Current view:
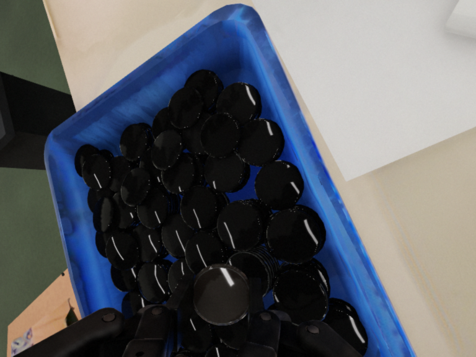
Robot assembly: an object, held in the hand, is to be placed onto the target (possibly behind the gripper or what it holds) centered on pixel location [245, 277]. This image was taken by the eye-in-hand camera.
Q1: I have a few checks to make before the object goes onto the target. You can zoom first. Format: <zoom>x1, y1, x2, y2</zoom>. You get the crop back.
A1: <zoom>200, 220, 330, 350</zoom>
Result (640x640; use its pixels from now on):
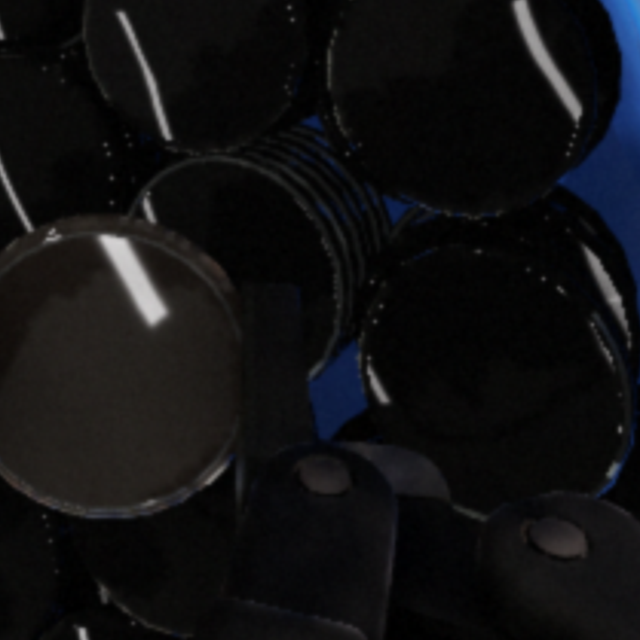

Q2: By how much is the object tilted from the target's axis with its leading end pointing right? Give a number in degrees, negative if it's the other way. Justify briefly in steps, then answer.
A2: Leading end at (106, 358)
10 mm back along its center line: (96, 402)
If it were straight, that would be at (64, 390)
The difference has a component of 28.7 px right
At about 7.88 px/mm, that's 28.7 / 7.88 = 3.6 mm
Its back end leans asin(3.6 / 10) = 21° that way, so its leading end points left
So: -21

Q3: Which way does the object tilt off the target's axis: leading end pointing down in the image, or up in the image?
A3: Up

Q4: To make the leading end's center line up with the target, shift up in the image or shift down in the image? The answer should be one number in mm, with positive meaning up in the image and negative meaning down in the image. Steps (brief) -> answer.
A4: Leading end at (106, 358), target at (222, 282)
Gap along the axis ≈ 35.2 mm
Pushed straight on, it lands at (222, 271)
Its miss has a component of 11.8 px up in the image
Scale that way ≈ 6.93 px/mm
Offset = 11.8 / 6.93 = 1.7 mm
So: -1.7
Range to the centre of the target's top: 19.8 cm
